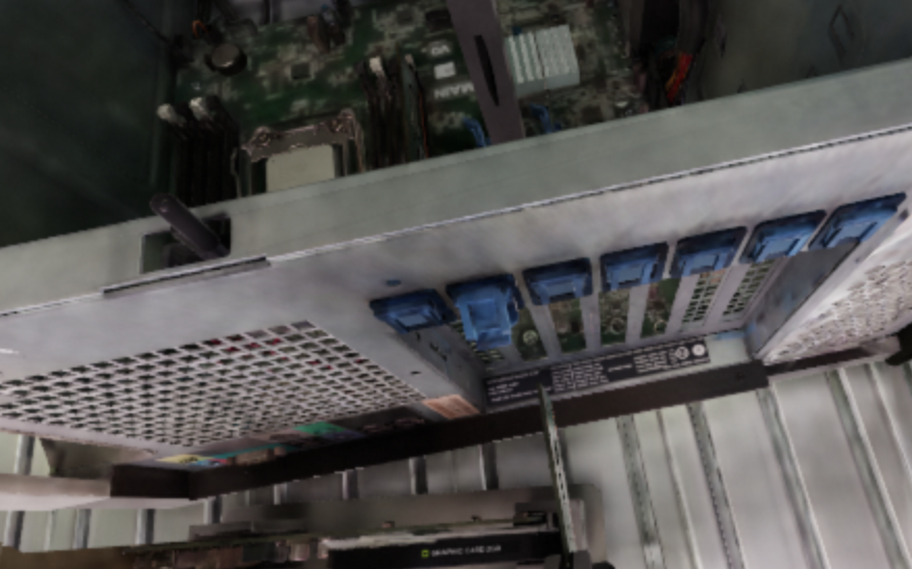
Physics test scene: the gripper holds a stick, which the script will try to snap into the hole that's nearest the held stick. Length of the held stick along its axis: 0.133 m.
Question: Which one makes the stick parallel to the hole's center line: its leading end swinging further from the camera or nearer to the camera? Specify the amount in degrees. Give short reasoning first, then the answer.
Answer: If it were straight, the stick would be seen about 74° from end-on
It's seen about 75° from end-on
Its back end leans 75 - 74 = 1° further from the camera, so its leading end points nearer to the camera
So: further, 1 degree

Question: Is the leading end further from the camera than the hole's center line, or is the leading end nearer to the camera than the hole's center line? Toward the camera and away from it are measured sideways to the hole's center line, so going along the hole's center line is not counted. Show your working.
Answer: Leading end at [544, 392], hole at [488, 73]
Gap along the axis ≈ 133.6 mm
Pushed straight in, it lands at [496, 113]
Its miss has a component of 40.8 px further from the camera
Scale that way ≈ 2.11 px/mm
Offset = 40.8 / 2.11 = 19.3 mm
So: further
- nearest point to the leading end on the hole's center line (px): [540, 376]
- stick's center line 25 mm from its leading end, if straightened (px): [555, 457]
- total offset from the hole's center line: 19.4 mm
